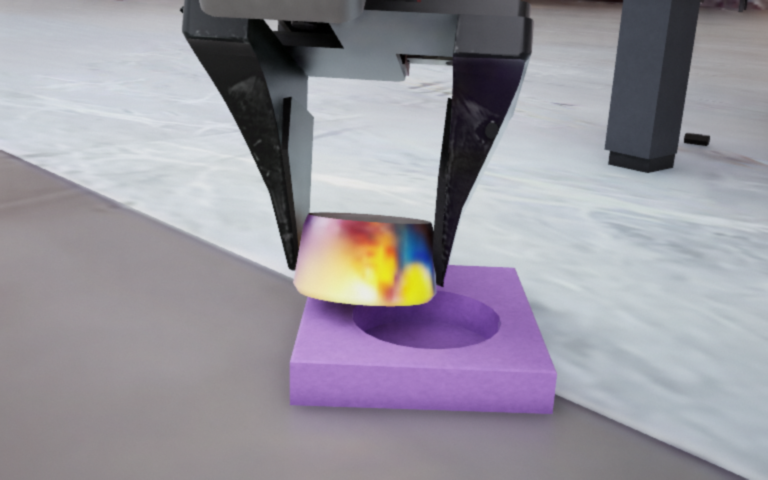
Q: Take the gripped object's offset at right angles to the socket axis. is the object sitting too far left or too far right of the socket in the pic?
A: too far left
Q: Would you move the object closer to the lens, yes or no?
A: Yes
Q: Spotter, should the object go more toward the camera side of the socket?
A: Yes
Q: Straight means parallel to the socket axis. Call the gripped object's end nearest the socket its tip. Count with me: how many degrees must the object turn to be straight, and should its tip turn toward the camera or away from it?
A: 13 degrees, away from the camera.
